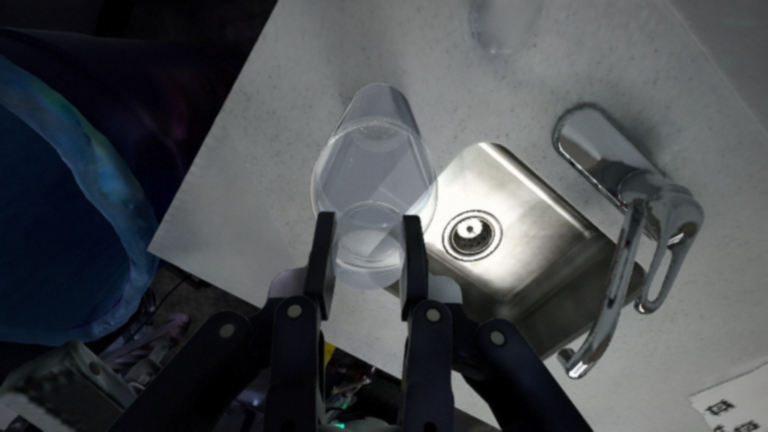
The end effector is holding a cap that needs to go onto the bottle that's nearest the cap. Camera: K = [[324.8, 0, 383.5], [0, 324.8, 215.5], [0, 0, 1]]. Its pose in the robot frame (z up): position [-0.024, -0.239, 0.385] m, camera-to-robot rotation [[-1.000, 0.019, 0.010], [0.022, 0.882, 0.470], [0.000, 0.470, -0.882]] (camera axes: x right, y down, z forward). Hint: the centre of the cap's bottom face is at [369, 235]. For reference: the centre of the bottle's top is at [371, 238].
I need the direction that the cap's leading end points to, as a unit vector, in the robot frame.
[0.01, -0.03, -1.00]
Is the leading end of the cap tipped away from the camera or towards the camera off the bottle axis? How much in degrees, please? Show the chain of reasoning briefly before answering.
If it were straight, the cap would be seen about 32° from end-on
It's seen about 33° from end-on
Its tail end leans 33 - 32 = 1° away from the camera, so its leading end points towards the camera
=> 1° towards
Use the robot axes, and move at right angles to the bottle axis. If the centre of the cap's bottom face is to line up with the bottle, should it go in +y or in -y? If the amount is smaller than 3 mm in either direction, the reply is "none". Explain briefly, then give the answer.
Move right ≈ 0.8 mm, along [-0.99, 0.10, 0.00]
Move away from the camera ≈ 1.7 mm, along [0.10, 0.99, 0.00]
y: 0.8 × 0.1 + 1.7 × 0.99 = 1.8 mm
=> none
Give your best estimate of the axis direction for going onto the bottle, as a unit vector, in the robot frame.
[0.00, 0.00, -1.00]
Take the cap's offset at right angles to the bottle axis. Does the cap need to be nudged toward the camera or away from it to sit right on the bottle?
Away from it
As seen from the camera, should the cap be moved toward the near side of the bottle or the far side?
far
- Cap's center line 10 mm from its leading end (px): [368, 249]
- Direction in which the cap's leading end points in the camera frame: [-0.01, -0.50, 0.87]
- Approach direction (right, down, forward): [0.00, -0.47, 0.88]
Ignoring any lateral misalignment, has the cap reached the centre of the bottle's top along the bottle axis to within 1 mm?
Yes
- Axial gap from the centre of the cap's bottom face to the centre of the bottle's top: 0.9 mm
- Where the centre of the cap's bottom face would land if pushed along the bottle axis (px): [369, 234]
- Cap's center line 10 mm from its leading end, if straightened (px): [368, 249]
